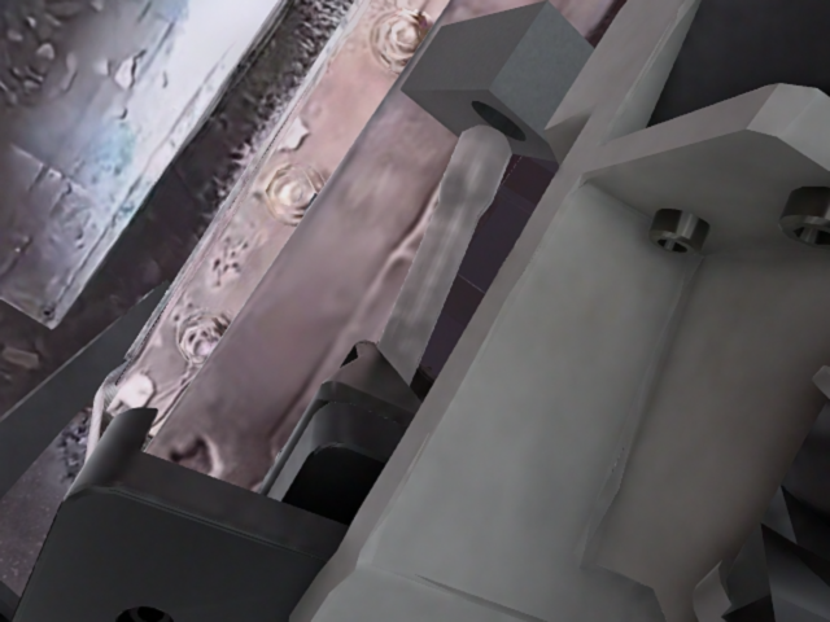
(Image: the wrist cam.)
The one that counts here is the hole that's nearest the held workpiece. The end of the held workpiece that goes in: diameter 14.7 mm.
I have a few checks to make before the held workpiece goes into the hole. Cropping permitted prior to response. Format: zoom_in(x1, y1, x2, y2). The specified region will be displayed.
zoom_in(320, 0, 640, 320)
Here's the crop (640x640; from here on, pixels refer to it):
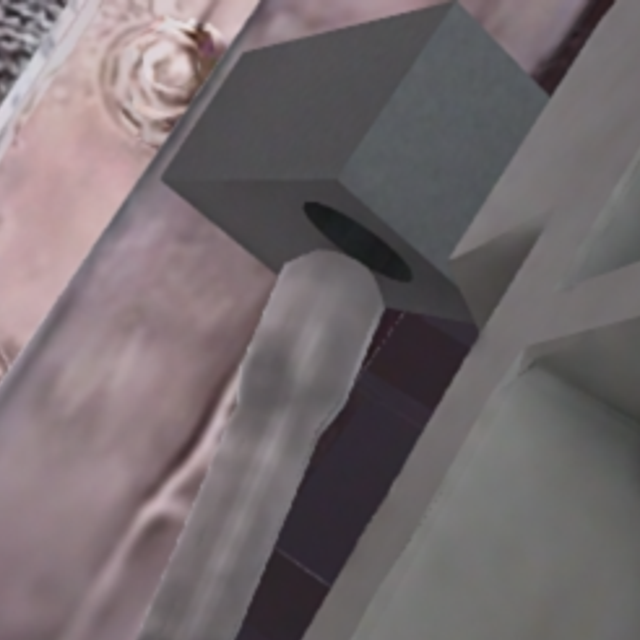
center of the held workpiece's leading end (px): (340, 270)
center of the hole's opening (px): (357, 242)
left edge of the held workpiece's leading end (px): (299, 251)
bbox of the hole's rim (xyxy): [302, 201, 413, 281]
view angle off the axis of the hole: 77°
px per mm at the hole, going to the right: 7.5
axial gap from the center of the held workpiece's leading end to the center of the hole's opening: 0.34 cm
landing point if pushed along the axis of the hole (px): (354, 249)
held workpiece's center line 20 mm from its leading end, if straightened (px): (257, 393)
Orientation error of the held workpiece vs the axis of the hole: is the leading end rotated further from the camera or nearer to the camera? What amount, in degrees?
14° further
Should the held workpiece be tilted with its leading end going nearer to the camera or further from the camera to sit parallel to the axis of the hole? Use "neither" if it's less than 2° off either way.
nearer
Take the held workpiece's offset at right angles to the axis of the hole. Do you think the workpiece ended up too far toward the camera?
No
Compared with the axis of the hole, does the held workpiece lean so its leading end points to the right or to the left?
left
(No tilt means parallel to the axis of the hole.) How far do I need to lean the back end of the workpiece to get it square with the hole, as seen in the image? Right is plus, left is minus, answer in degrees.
-11°
